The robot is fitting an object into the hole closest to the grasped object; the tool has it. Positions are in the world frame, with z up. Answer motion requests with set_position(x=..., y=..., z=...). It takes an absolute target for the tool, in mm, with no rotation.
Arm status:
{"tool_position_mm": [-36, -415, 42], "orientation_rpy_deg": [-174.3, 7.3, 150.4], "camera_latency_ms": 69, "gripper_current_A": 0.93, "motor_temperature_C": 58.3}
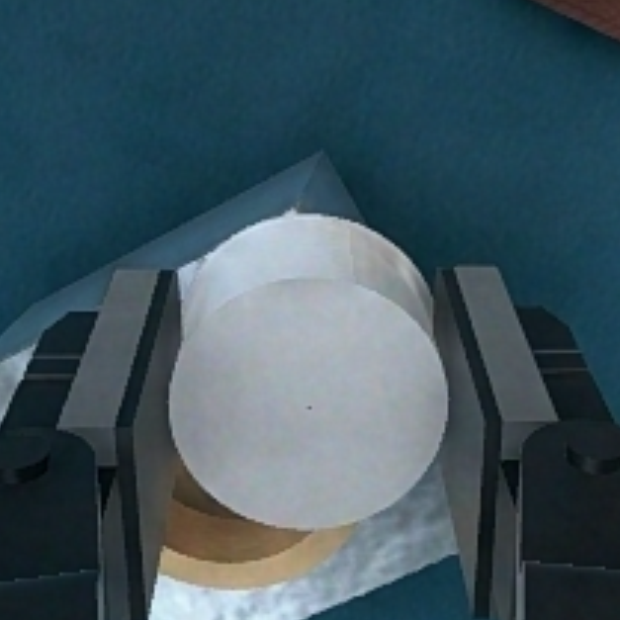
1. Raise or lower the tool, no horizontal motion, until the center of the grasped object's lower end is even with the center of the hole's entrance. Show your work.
Now at [-36, -415, 42]
Move by [0, 0, -3]
x: -36 + 0 = -36
y: -415 + 0 = -415
z: 42 - 3 = 39
=> set_position(x=-36, y=-415, z=39)
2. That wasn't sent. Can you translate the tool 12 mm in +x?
set_position(x=-24, y=-415, z=42)
